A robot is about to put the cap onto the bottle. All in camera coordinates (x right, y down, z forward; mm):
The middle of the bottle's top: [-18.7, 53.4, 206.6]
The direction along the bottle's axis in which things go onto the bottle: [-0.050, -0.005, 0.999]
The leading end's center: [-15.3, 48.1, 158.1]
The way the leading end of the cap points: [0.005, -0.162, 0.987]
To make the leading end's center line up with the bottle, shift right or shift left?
Left
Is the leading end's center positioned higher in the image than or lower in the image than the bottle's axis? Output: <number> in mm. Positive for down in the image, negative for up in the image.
-6
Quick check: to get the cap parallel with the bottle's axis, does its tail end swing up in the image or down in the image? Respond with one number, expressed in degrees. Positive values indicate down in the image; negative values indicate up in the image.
-9.0
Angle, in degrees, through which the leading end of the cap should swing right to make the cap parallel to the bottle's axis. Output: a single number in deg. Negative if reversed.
-3.1
